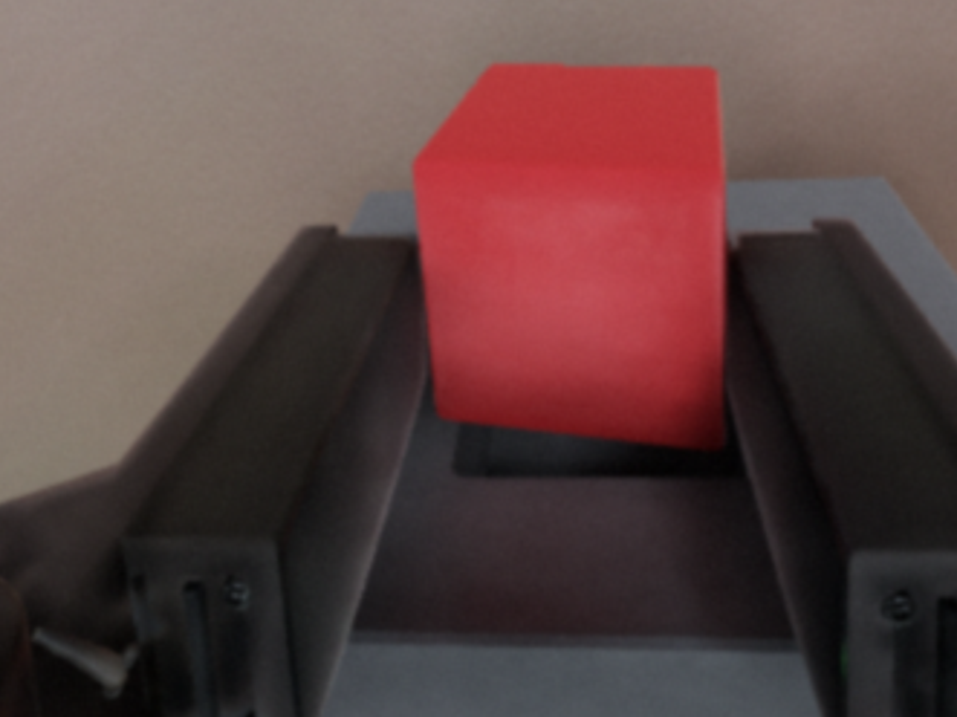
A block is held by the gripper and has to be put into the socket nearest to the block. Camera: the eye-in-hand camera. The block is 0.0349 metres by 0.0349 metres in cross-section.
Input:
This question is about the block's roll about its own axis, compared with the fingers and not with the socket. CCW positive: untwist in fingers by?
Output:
+8.4°
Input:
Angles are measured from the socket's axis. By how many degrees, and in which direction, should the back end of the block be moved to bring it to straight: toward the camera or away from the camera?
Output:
2.2°, toward the camera
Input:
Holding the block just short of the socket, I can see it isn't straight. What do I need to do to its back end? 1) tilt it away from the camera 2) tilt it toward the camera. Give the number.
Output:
2
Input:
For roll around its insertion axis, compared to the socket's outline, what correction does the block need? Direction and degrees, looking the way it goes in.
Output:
Counterclockwise 8.1°
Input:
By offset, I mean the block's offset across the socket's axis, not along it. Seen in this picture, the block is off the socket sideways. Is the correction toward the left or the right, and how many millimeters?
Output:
Toward the right, 1.9 mm
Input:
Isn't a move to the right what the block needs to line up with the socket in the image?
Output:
Yes
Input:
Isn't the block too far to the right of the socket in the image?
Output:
No
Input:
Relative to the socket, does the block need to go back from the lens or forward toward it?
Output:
Forward toward the lens, 2.2 mm.
